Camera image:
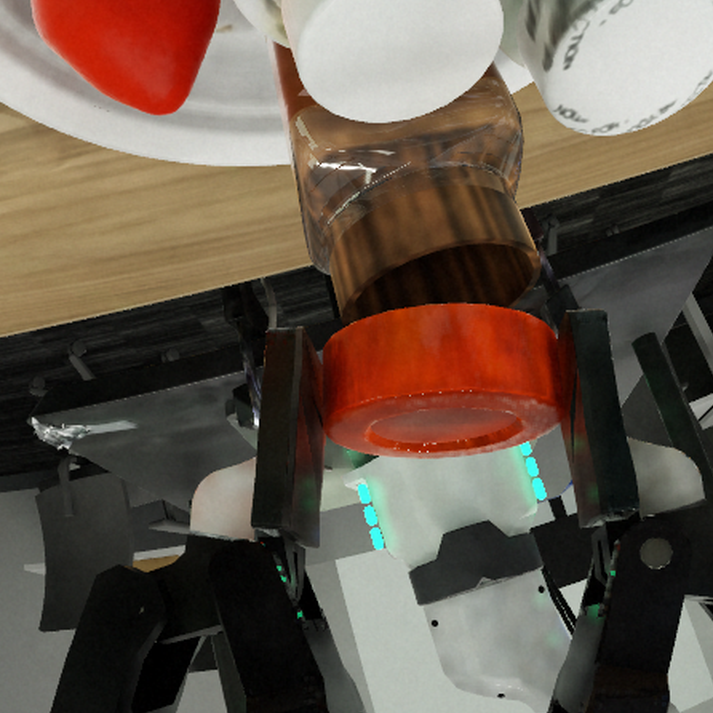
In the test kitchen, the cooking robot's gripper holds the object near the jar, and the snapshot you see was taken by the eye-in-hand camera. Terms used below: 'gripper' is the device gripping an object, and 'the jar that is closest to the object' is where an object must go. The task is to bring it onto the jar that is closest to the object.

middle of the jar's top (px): [444, 298]
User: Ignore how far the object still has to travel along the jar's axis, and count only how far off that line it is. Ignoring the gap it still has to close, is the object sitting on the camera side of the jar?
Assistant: No
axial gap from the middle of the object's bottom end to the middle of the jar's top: 5 mm
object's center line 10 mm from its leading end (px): [442, 404]
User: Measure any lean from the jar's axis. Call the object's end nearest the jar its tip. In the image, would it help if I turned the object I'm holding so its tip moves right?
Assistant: No
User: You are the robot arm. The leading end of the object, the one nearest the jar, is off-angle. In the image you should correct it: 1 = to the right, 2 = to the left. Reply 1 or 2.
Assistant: 2
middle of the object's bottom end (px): [439, 354]
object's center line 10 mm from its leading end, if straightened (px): [455, 402]
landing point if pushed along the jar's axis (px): [431, 329]
